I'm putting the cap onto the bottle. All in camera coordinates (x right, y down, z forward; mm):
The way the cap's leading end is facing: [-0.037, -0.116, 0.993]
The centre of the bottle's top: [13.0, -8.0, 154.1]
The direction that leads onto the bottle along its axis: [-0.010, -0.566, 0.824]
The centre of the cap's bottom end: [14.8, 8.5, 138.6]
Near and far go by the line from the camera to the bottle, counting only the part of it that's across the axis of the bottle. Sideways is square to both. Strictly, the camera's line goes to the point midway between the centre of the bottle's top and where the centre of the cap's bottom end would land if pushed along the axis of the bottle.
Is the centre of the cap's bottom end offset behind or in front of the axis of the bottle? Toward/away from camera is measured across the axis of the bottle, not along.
Behind
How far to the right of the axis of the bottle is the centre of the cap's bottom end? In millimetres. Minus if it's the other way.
0.7
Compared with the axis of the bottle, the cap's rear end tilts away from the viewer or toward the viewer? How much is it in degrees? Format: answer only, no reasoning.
Toward, 27.2°
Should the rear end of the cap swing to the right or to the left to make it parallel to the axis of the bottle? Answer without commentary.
Left
